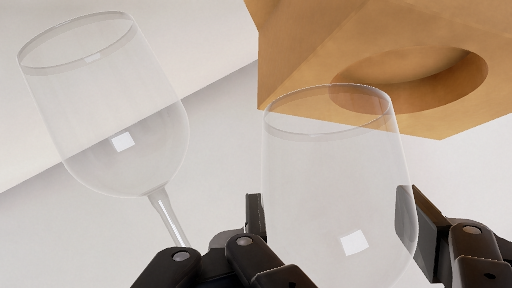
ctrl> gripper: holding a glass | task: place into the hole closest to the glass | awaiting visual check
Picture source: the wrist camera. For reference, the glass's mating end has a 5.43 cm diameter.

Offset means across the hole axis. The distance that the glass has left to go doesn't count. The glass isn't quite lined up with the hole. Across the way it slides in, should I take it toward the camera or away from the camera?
toward
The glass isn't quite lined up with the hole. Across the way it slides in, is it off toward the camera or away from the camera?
away
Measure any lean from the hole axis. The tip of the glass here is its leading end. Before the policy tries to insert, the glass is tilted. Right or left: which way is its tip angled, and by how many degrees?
Left, 3 degrees
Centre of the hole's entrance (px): (403, 86)
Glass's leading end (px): (325, 112)
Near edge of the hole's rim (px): (408, 46)
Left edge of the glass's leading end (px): (264, 120)
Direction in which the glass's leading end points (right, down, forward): [-0.04, -0.95, 0.32]
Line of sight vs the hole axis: 65°
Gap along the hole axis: 3 mm
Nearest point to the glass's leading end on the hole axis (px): (404, 93)
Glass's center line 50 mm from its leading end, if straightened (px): (330, 235)
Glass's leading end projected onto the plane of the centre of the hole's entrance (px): (325, 105)
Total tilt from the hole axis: 3°
